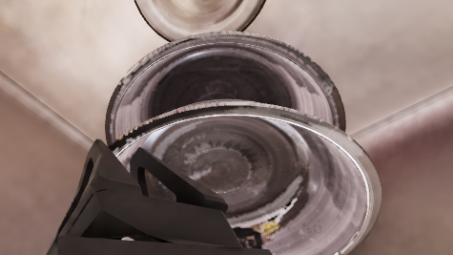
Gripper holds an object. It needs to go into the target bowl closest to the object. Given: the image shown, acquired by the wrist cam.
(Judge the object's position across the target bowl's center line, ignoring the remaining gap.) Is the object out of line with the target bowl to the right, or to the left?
right
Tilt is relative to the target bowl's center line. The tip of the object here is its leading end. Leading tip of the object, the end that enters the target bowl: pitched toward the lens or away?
Away
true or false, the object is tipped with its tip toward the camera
false
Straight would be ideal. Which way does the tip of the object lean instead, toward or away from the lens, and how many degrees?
Away from the lens, 1.8°
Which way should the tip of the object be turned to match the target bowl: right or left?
Right
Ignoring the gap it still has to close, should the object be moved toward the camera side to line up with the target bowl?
Yes
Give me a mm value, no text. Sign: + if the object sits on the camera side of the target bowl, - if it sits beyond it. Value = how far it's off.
-18.7
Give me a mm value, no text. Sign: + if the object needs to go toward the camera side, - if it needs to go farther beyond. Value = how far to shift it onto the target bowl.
18.7
